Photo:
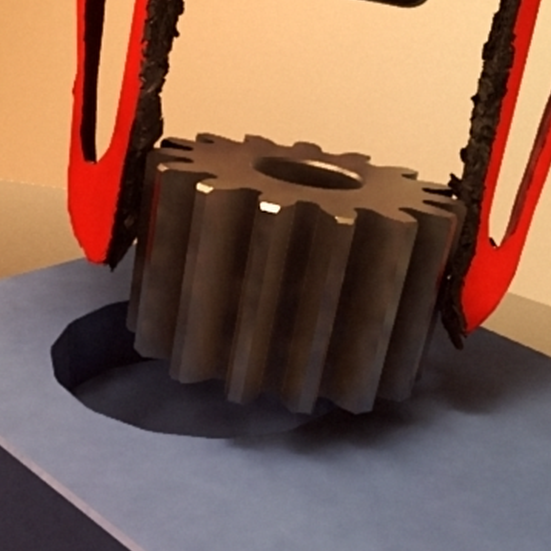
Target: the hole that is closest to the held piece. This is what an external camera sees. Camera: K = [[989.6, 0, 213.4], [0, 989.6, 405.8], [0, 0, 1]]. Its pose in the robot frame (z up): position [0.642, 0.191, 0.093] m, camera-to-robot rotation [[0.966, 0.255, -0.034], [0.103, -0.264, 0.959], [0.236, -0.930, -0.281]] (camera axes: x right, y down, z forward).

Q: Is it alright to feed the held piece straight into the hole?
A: No. Swing the held piece's tail end 5 deg left and 5 deg closer to the camera, pivoting on its leading end. Shift the held piece 10.2 mm left and 2.4 mm farther from the camera. Then guide it straight in.

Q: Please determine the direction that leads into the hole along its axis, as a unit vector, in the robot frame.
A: [0.14, 0.26, -0.96]

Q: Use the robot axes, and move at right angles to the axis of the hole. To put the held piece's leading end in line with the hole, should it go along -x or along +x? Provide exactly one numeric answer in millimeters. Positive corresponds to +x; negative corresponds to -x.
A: -10.2

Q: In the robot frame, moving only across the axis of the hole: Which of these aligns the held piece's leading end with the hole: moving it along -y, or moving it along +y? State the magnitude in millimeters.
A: +y, 1.7 mm

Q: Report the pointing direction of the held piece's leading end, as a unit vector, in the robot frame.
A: [0.06, 0.17, -0.98]
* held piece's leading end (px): (273, 346)
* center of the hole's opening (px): (202, 356)
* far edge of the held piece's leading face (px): (272, 296)
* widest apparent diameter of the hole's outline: 301 px
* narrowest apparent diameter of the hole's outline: 142 px
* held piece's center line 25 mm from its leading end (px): (307, 174)
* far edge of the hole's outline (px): (211, 295)
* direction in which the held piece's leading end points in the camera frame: [-0.15, 0.88, 0.44]
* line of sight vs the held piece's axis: 68 deg
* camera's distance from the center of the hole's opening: 14.6 cm
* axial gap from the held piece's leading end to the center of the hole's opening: 3.9 mm
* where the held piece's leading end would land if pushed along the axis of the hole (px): (270, 370)
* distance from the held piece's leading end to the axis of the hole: 10.4 mm
